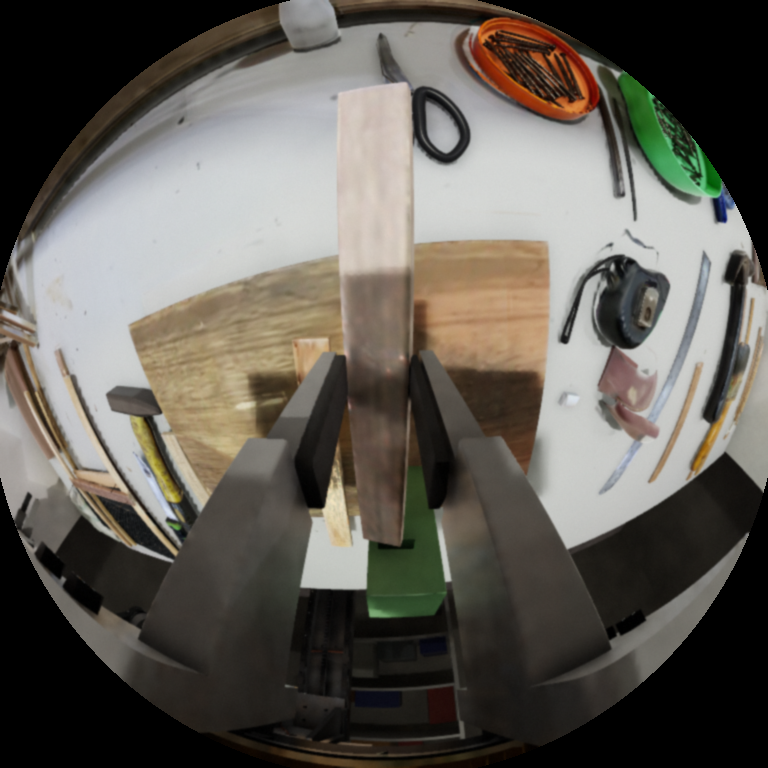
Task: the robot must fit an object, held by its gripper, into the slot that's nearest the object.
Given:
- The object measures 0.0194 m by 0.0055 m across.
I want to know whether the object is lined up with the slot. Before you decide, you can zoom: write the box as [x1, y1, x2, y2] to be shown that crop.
[290, 450, 450, 610]
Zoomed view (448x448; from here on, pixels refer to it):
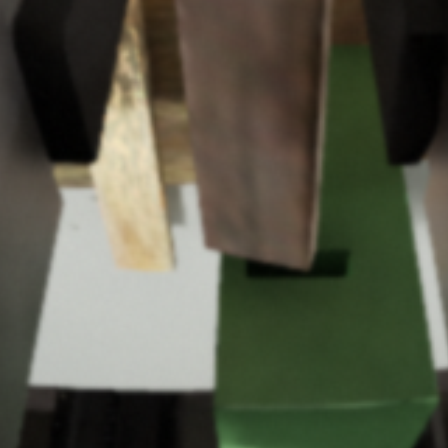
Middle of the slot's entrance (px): (298, 264)
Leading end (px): (260, 249)
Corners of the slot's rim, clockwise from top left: (246, 251), (350, 249), (352, 276), (245, 278)
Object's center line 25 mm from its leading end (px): (257, 169)
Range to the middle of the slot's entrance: 15.4 cm
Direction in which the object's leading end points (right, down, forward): [0.01, 0.90, 0.45]
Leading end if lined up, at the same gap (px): (300, 237)
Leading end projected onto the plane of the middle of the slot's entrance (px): (260, 275)

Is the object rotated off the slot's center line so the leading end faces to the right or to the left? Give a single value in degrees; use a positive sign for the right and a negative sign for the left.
+1

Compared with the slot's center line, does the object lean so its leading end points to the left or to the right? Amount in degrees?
Right, 1°

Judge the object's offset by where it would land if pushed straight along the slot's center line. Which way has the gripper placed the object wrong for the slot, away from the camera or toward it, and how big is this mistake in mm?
Toward the camera, 2.8 mm.

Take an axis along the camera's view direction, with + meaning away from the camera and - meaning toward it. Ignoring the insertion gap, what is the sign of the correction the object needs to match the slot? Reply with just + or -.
+

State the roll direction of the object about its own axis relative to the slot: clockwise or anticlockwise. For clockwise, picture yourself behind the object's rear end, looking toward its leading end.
Clockwise

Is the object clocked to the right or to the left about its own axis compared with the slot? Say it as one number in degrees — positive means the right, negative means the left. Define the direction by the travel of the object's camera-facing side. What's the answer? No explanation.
-15
